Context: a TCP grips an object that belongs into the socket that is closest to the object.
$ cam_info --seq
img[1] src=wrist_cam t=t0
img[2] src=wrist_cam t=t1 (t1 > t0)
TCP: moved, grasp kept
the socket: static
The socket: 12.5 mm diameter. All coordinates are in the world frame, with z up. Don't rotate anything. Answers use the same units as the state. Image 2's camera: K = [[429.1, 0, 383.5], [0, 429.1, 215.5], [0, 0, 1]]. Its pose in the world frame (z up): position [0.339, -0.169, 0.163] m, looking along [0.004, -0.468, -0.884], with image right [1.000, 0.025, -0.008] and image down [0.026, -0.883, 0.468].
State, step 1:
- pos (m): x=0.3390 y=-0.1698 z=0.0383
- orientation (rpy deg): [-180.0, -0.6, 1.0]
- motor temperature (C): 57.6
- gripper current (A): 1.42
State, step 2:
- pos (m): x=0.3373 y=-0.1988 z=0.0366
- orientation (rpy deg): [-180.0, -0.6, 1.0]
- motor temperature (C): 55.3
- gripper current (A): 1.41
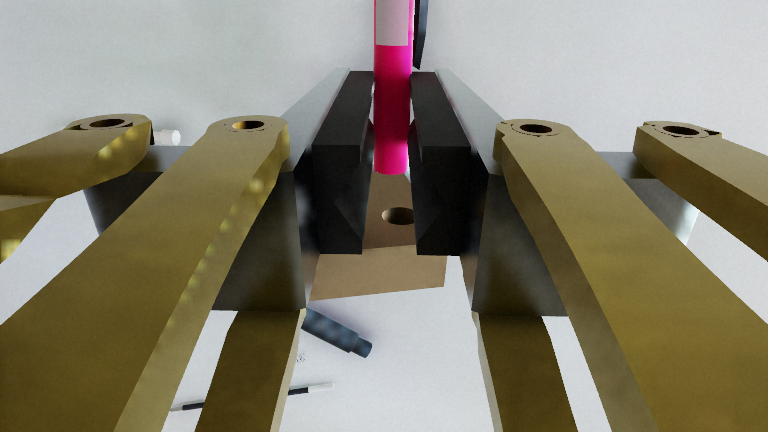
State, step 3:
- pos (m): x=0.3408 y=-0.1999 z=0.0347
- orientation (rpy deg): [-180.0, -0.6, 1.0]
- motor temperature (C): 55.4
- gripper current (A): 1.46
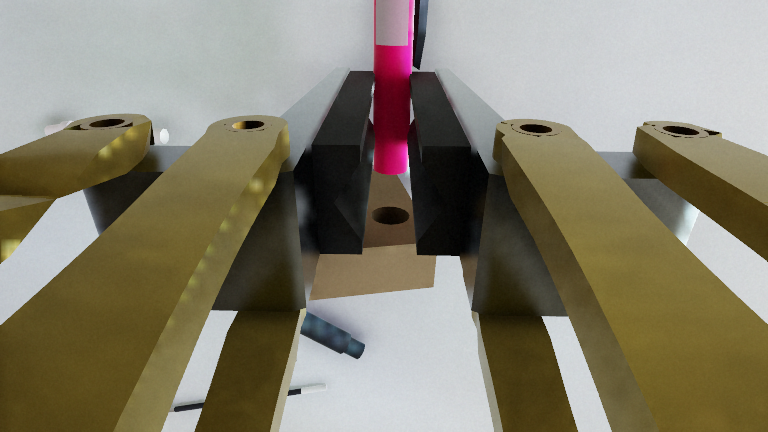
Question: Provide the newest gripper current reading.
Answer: 1.46 A
